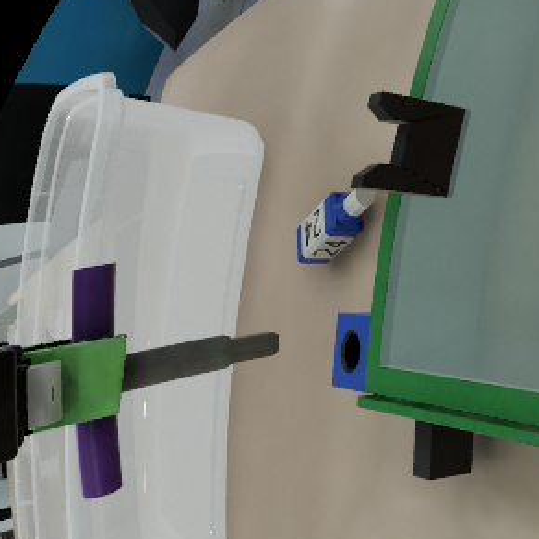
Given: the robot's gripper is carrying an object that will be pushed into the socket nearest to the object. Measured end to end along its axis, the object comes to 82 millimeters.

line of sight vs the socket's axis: 60°

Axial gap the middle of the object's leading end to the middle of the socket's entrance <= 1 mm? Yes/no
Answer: no
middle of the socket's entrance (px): (350, 351)
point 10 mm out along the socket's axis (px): (329, 353)

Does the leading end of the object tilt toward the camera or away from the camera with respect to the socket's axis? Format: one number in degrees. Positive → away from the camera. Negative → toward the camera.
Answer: -1
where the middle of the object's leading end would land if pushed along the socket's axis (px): (351, 337)
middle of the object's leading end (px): (275, 342)
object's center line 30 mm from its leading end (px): (205, 355)
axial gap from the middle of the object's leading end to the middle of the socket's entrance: 34.9 mm

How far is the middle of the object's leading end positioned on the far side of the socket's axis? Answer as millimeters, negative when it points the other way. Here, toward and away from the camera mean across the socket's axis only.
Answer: -0.2
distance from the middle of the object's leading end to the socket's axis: 5.3 mm
